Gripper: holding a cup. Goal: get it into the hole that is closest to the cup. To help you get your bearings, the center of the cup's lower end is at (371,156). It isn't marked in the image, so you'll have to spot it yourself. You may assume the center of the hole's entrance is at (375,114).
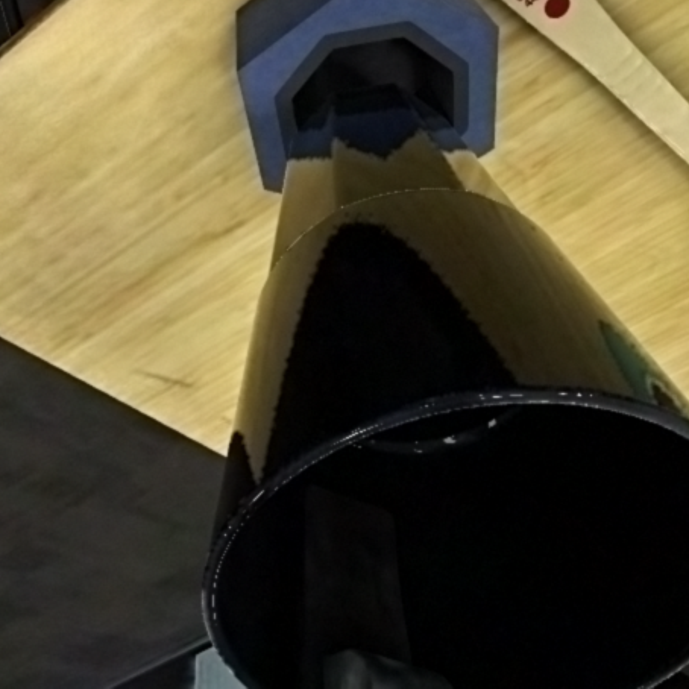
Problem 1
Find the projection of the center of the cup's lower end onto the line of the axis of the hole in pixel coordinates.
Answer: (388,151)

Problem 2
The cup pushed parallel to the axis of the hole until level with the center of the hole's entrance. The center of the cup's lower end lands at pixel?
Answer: (359,118)

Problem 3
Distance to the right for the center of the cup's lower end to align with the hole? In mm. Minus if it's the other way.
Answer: 6

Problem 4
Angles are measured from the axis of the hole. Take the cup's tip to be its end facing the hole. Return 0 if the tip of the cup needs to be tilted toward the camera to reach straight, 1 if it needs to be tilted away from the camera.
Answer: 0

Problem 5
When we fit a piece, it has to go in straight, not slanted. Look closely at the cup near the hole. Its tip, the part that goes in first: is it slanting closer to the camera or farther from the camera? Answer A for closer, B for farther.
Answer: B

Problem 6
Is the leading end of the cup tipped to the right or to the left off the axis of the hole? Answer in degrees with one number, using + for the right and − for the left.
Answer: 1

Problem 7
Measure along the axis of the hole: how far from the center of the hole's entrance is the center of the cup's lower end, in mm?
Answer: 23 mm

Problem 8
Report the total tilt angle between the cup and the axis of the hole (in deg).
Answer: 10°
